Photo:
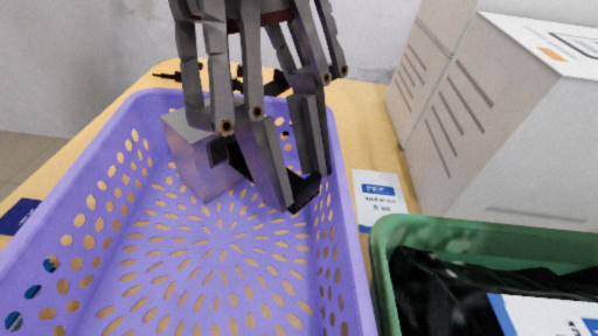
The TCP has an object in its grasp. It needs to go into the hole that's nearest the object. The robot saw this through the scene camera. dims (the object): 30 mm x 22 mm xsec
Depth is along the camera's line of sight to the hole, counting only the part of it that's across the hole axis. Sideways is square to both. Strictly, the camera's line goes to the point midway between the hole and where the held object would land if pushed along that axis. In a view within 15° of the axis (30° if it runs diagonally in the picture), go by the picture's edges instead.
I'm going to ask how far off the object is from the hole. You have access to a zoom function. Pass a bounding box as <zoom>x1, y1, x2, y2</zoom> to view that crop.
<zoom>180, 90, 340, 250</zoom>
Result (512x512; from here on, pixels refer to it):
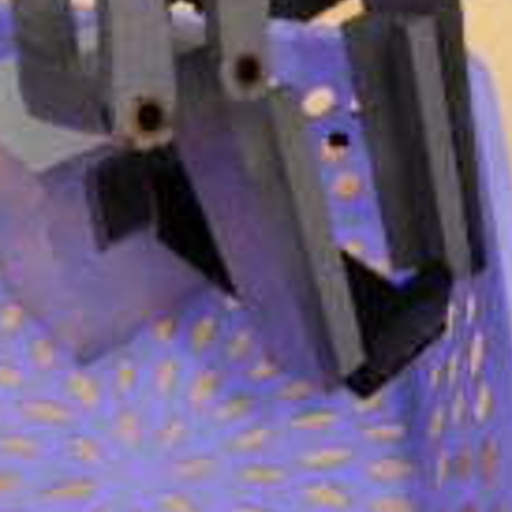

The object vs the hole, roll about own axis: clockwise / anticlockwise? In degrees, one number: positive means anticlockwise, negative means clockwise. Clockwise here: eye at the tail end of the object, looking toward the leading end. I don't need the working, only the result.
1

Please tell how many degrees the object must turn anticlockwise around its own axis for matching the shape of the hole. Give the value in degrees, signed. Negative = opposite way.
-1

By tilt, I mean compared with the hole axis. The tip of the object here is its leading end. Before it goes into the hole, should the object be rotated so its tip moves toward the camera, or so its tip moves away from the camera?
It should be rotated so its tip moves toward the camera.

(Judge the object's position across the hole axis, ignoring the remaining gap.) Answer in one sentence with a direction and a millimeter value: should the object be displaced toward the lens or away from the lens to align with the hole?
It should be displaced 11.8 mm toward the lens.

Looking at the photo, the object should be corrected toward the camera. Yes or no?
Yes

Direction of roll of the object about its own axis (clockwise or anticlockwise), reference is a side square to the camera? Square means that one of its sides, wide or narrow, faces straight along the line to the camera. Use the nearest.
clockwise

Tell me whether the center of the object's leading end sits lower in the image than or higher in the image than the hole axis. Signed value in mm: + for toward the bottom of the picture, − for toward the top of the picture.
-6.2

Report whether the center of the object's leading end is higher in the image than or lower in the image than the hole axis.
higher

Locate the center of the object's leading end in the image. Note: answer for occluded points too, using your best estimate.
(195, 184)

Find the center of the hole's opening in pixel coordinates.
(154, 182)

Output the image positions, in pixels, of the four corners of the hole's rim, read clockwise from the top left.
(95, 173), (200, 122), (204, 189), (107, 242)

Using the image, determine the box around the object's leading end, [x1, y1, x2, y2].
[142, 127, 242, 241]

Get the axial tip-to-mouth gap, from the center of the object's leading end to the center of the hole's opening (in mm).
1.4 mm

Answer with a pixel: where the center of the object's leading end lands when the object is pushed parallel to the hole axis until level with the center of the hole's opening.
(192, 181)

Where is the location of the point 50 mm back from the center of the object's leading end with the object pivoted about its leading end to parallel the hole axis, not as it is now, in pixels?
(329, 289)
